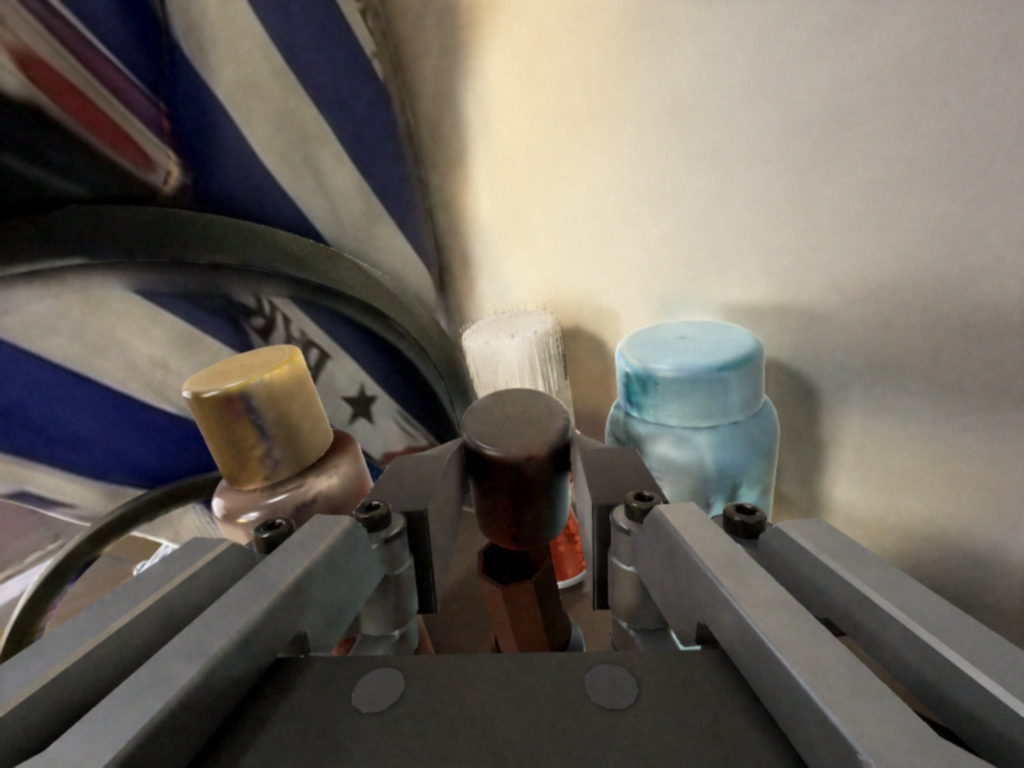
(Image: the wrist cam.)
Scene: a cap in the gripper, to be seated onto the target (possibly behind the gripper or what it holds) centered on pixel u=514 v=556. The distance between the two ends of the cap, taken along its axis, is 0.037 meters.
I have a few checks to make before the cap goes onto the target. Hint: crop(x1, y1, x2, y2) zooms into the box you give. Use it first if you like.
crop(350, 370, 640, 660)
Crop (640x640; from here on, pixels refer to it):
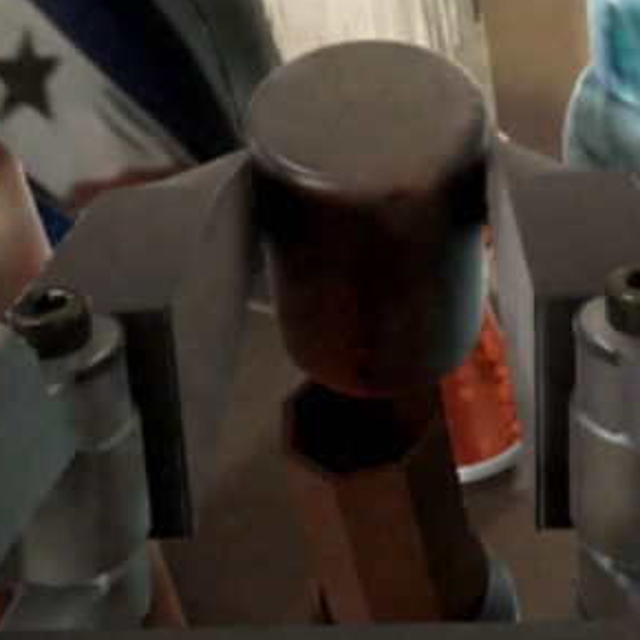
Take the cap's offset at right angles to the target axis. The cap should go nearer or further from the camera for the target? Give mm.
Nearer, 7.4 mm.
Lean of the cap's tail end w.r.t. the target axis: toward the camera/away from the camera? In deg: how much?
Toward, 11°
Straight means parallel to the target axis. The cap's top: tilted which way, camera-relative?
Toward the camera.
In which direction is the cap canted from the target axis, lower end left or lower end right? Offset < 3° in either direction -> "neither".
Left
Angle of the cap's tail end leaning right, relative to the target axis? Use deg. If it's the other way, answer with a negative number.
5
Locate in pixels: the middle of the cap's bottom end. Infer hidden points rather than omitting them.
(379, 309)
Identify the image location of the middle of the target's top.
(361, 410)
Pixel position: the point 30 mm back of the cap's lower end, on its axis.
(364, 146)
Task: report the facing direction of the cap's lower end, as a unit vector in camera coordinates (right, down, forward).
[0.07, 0.82, 0.56]
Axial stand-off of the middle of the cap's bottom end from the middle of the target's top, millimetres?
10.0 mm
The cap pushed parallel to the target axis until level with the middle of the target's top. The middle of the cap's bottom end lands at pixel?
(392, 363)
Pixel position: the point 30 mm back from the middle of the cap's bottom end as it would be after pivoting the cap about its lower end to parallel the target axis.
(336, 125)
